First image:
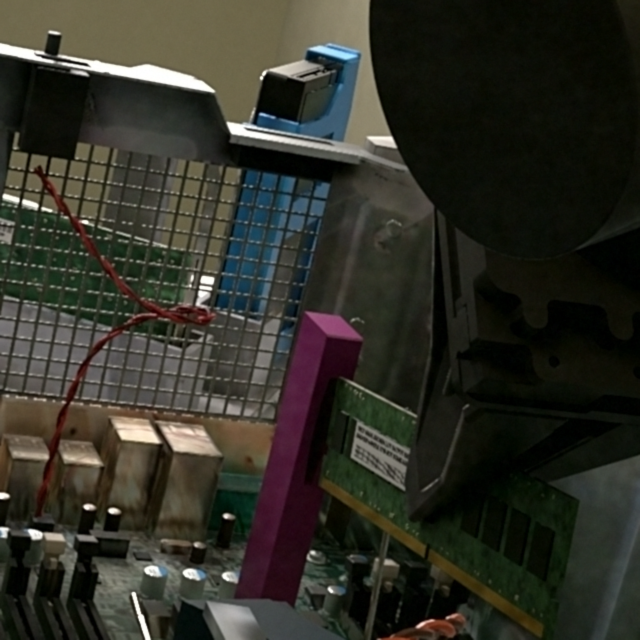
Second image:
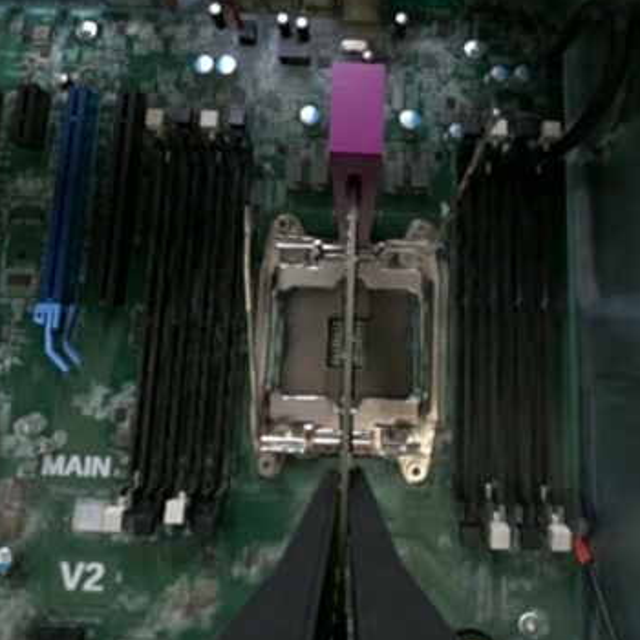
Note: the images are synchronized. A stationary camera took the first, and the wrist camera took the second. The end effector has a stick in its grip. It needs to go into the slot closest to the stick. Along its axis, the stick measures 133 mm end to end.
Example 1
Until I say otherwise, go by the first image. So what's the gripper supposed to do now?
Swing the stick's rear end 3° left and 9° toward the bottom of the picture, pivoting on its leading end. Shift the stick 1 mm left and 3 mm toward the bottom of the picture. Then slide it straight in.
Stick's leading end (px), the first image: (330, 431)
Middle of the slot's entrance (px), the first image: (321, 431)
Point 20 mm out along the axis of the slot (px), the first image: (344, 459)
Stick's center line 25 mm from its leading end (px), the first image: (364, 452)
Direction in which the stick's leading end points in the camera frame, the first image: [-0.36, -0.16, 0.92]
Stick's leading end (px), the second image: (353, 213)
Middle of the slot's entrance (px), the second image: (354, 193)
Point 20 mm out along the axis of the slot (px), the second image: (351, 269)
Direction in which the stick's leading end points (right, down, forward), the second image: [0.02, -0.95, 0.32]
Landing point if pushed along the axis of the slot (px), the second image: (354, 190)
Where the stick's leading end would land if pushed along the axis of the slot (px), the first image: (323, 423)
